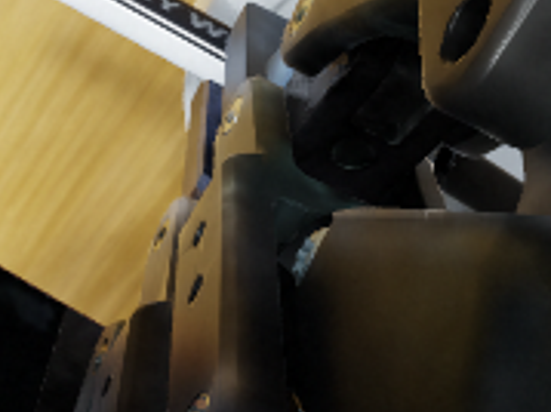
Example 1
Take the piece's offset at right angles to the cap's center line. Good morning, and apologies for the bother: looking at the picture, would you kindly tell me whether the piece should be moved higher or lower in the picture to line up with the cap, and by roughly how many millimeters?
Higher, by 3.0 mm
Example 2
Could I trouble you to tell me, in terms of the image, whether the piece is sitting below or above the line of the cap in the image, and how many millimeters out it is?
Below, 3.0 mm
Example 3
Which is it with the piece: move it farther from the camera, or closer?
Move it farther from the camera, 8.2 mm.
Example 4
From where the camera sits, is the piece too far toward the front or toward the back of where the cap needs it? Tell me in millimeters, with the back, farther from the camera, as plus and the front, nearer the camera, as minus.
-8.2 mm
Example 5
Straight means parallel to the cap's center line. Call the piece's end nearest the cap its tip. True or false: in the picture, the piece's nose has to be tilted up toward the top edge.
False
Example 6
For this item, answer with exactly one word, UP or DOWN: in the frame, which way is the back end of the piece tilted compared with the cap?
DOWN
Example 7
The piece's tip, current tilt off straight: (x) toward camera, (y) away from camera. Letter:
x
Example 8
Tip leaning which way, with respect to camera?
Toward the camera.
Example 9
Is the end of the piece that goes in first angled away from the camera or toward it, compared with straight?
toward
